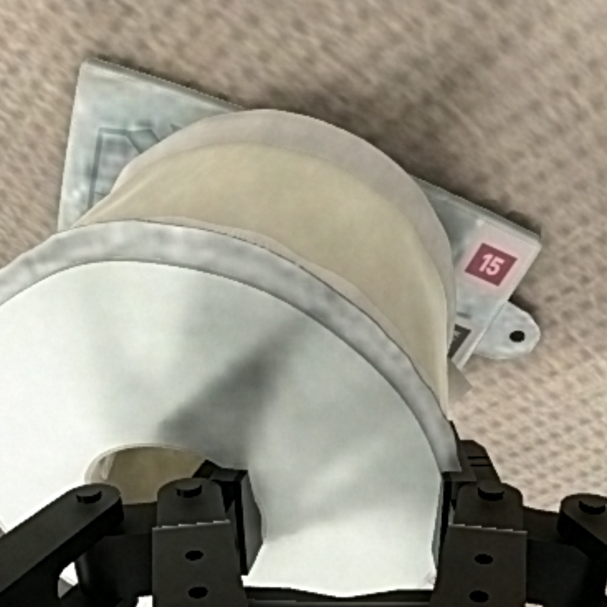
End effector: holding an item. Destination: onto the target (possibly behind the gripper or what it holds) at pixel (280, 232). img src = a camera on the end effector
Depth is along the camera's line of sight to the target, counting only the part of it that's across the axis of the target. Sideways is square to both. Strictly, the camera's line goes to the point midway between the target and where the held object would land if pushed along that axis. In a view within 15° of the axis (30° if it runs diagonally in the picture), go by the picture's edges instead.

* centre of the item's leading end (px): (258, 292)
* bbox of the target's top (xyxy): [55, 60, 550, 385]
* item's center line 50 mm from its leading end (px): (215, 378)
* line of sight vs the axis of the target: 33°
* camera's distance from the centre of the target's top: 23.2 cm
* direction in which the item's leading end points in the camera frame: [0.11, -0.61, 0.79]
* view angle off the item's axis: 32°
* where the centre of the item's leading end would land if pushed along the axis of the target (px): (272, 258)
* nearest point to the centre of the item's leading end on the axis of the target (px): (265, 265)
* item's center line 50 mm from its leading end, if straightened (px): (216, 394)

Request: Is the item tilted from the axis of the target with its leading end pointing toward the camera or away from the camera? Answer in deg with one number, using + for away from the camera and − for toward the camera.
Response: 7

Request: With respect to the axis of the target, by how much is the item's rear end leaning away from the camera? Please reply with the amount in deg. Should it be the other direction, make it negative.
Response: -7

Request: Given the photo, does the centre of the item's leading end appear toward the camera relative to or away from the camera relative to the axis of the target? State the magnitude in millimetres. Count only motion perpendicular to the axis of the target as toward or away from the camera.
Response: away, 12.1 mm

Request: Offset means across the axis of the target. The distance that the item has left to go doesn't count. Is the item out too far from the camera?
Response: Yes
